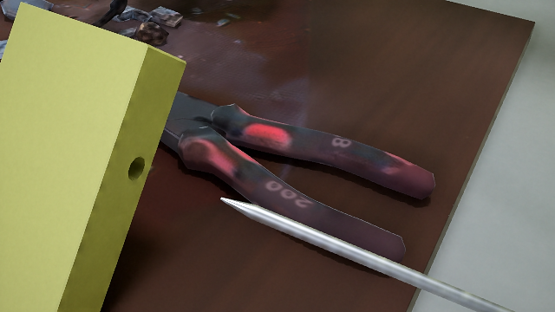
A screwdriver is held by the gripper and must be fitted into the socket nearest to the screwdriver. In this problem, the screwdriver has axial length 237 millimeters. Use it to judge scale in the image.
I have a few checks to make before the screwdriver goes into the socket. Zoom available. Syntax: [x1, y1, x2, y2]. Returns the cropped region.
[100, 60, 340, 300]
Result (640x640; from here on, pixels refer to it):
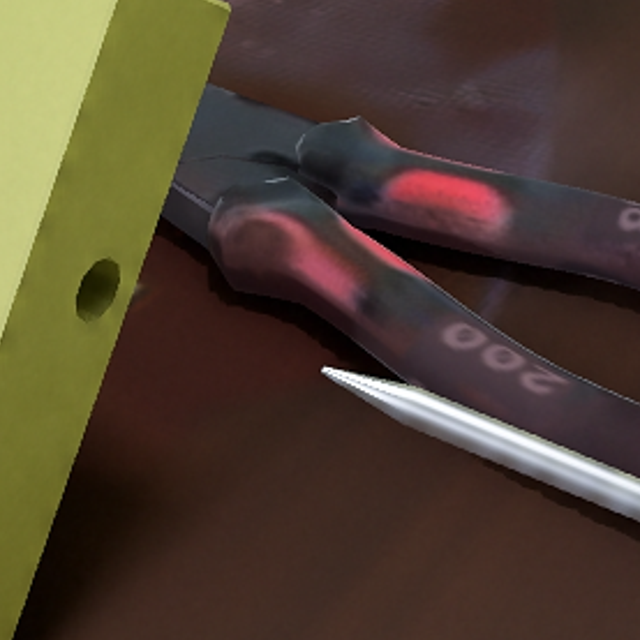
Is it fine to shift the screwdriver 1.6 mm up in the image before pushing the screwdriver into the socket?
No. That move goes the wrong way. Tilt the screwdriver's rear end 21° toward the camera, pivoting on its leading end. Move the screwdriver 1.6 mm down in the image. Then guide it straight in.
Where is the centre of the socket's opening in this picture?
[98, 289]
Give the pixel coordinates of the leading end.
[322, 369]
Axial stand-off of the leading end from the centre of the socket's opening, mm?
31.5 mm
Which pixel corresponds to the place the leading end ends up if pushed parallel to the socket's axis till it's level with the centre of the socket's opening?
[100, 276]
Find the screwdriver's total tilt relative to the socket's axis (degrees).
21
